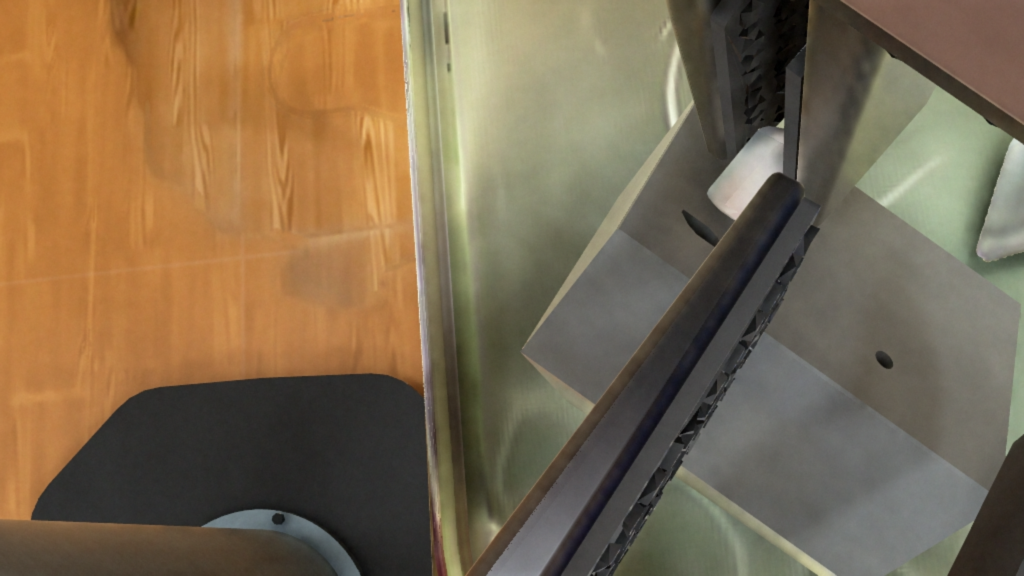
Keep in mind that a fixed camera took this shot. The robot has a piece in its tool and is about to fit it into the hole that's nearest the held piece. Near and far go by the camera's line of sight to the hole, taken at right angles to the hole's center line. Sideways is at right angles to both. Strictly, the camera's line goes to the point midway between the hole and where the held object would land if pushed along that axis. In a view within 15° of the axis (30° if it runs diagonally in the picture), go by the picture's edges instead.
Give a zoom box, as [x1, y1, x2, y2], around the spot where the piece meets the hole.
[610, 110, 810, 310]
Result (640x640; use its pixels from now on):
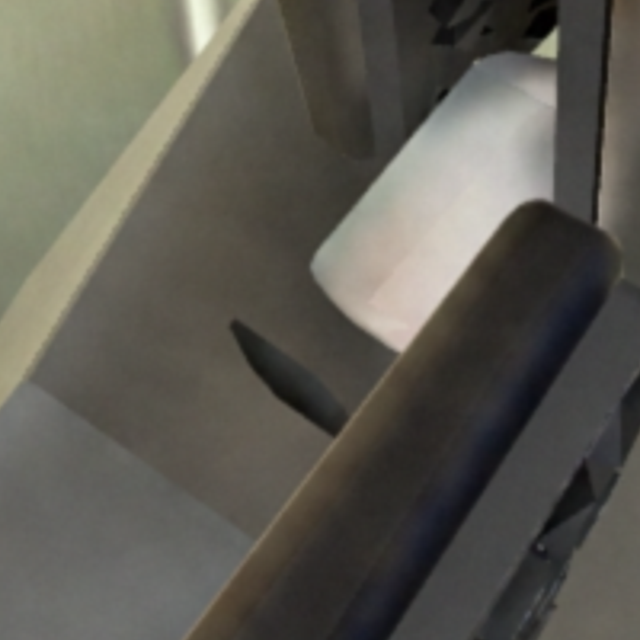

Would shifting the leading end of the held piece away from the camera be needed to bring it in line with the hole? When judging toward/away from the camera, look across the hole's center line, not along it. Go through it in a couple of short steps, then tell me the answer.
Leading end at [359, 322], hole at [296, 386]
Gap along the axis ≈ 3.7 mm
Pushed straight in, it lands at [315, 373]
Its miss has a component of 22.2 px away from the camera
Scale that way ≈ 12.68 px/mm
Offset = 22.2 / 12.68 = 1.8 mm
Final answer: no

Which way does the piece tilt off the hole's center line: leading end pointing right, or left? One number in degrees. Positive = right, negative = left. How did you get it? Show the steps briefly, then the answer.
Leading end at [359, 322]
10 mm back along its center line: [485, 174]
If it were straight, that would be at [487, 177]
The difference has a component of 4.0 px left
At about 23.11 px/mm, that's 4.0 / 23.11 = 0.2 mm
Its tail end leans asin(0.2 / 10) = 1° that way, so its leading end points right
Final answer: 1

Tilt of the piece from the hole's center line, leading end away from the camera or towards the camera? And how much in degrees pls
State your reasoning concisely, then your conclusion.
If it were straight, the piece would be seen about 56° from end-on
It's seen about 56° from end-on
Its tail end leans 56 - 56 = 0°
Final answer: 0 degrees

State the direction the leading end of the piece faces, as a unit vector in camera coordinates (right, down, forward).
[-0.41, 0.60, 0.69]

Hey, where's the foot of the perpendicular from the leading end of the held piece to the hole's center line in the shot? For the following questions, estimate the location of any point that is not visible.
[340, 335]
